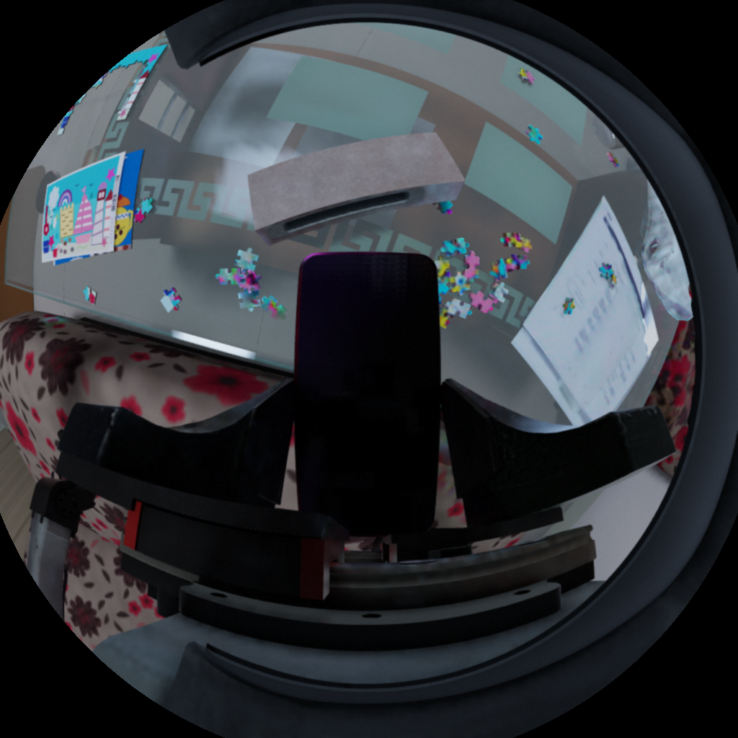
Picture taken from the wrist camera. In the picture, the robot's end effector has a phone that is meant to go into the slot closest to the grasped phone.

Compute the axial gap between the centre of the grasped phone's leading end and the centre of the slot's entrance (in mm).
35.5 mm

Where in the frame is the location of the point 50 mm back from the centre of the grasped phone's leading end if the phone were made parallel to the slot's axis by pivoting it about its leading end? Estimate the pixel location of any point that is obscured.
(393, 331)

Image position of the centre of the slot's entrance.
(347, 209)

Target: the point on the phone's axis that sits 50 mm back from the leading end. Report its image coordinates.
(367, 334)

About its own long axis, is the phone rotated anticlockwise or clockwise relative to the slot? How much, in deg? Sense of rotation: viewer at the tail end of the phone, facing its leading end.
Clockwise, 1°

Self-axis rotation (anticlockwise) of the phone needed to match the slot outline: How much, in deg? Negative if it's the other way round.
1

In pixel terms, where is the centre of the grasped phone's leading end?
(368, 253)

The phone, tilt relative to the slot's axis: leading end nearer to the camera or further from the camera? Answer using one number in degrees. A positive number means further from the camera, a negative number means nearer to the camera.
4

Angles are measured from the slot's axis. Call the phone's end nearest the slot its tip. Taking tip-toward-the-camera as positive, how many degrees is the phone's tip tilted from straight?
-4 degrees

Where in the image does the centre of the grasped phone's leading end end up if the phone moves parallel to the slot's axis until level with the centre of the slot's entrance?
(353, 208)

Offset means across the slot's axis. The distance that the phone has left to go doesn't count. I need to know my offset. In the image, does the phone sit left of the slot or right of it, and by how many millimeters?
Right of it, 4.2 mm

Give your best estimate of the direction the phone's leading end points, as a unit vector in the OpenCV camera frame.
[0.01, -1.00, 0.04]

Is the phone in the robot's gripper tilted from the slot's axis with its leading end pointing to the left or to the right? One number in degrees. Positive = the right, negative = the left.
16
